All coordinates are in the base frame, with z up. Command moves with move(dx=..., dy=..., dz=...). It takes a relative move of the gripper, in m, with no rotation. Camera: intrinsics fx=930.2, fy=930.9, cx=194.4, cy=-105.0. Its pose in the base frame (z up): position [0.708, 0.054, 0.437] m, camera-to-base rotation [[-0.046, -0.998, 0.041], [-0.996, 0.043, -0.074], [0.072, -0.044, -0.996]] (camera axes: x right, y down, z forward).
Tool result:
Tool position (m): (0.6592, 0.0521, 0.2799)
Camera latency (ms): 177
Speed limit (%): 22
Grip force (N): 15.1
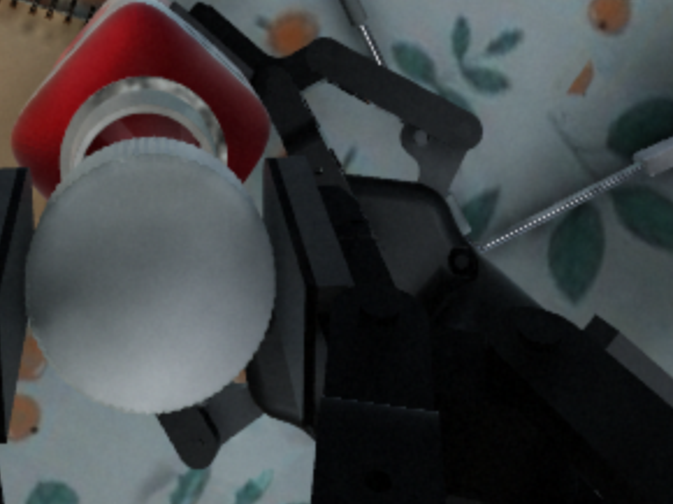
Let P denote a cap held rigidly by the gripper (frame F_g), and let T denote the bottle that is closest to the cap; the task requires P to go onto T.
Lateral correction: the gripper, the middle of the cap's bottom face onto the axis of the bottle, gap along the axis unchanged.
move(dx=0.0017, dy=0.0001, dz=0.0000)

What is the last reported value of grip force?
15.1 N
